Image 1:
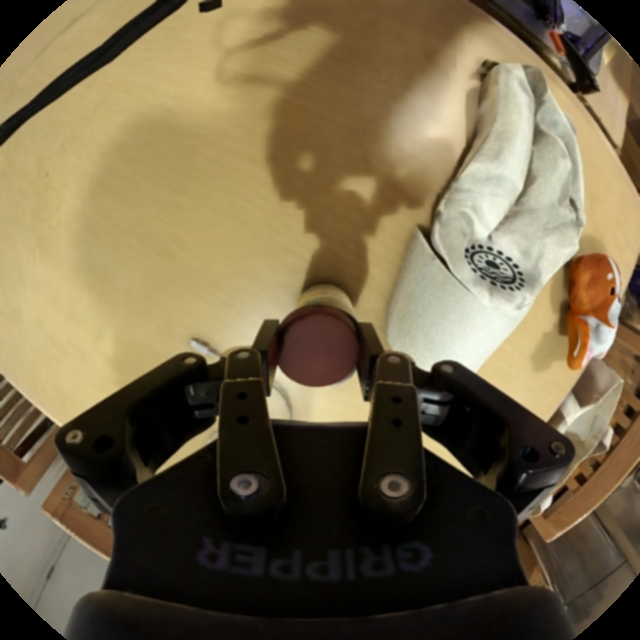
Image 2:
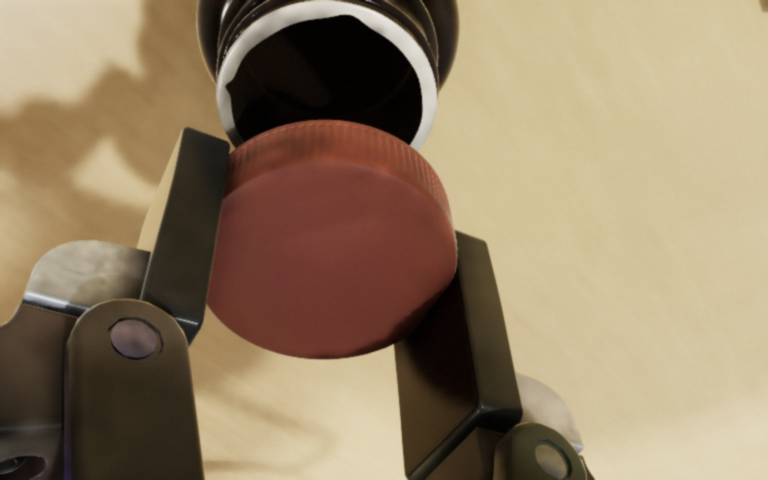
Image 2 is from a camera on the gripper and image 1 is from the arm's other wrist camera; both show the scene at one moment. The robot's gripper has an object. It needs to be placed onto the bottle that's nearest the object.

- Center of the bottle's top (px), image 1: (328, 360)
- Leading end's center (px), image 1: (316, 342)
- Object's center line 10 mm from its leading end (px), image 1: (316, 352)
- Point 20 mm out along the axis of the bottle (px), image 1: (330, 380)
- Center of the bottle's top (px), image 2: (327, 106)
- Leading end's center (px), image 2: (326, 228)
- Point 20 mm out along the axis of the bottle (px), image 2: (325, 184)
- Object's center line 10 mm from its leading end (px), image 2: (326, 268)
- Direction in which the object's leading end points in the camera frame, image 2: [-0.07, -0.63, 0.78]
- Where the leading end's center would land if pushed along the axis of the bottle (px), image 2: (327, 191)
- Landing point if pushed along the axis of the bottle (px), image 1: (316, 334)
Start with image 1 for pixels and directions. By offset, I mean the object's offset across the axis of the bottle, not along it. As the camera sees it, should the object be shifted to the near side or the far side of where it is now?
the far side
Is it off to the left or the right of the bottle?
left
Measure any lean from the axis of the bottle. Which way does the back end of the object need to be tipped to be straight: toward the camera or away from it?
The back end needs to be tipped toward the camera.
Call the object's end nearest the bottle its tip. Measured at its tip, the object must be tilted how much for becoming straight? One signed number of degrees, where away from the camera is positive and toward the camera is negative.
+4°
